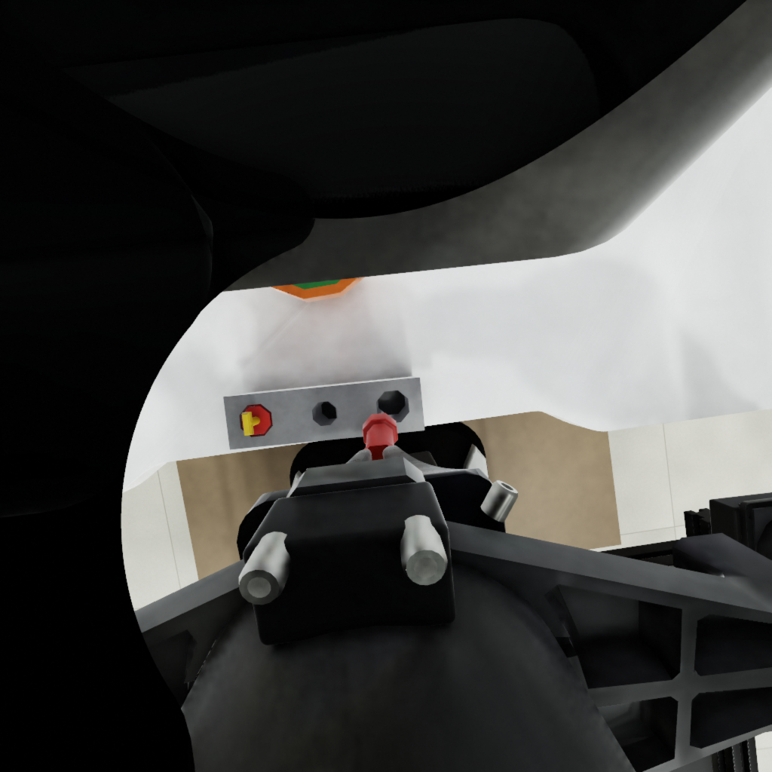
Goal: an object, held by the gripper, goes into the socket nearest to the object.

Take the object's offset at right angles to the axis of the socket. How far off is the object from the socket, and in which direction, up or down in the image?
9 mm down
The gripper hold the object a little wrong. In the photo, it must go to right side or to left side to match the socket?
Right side
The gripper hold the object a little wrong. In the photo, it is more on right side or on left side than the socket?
Left side
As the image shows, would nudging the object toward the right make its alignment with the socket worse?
No
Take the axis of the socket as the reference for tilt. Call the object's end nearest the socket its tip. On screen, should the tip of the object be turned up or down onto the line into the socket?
down
